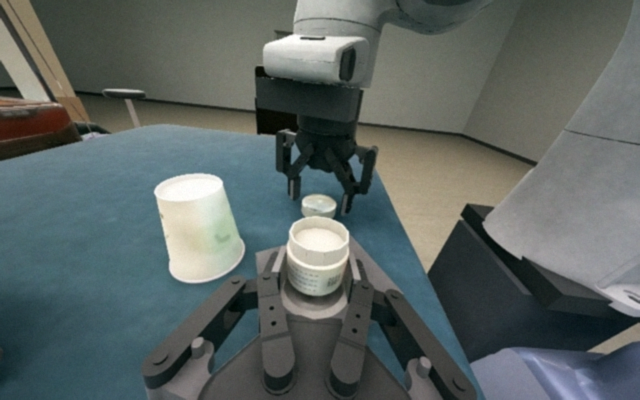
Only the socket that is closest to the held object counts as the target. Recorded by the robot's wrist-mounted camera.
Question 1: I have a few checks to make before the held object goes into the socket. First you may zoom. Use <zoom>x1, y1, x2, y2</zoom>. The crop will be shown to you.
<zoom>220, 200, 370, 350</zoom>
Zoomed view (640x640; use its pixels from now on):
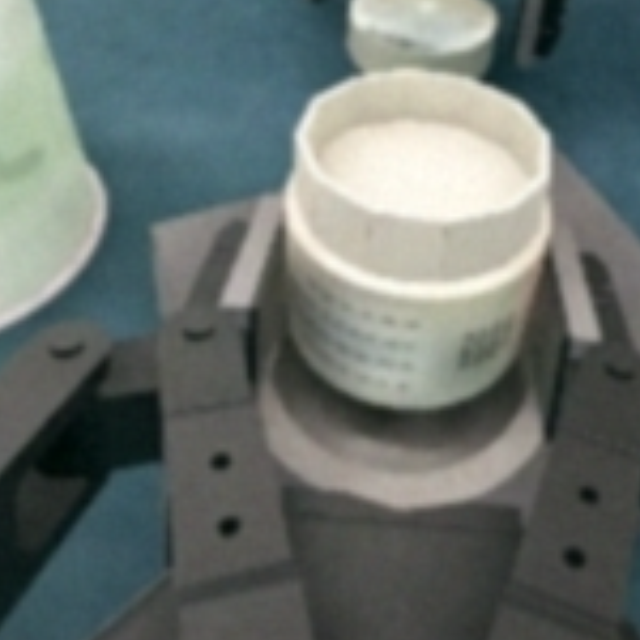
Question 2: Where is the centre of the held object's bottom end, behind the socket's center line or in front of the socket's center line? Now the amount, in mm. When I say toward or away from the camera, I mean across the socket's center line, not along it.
6 mm behind
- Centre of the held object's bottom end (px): [406, 310]
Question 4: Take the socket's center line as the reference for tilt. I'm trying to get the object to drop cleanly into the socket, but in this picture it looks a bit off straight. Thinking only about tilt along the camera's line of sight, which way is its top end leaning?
Away from the camera
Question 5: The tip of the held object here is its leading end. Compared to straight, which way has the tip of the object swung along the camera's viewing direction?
Toward the camera
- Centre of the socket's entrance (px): [401, 342]
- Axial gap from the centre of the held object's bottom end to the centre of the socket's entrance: 3 mm
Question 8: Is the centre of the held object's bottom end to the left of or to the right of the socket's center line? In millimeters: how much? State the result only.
0 mm
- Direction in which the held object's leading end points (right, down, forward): [-0.09, 0.90, 0.43]
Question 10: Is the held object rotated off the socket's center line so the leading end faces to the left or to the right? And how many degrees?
1° right
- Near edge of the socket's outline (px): [384, 472]
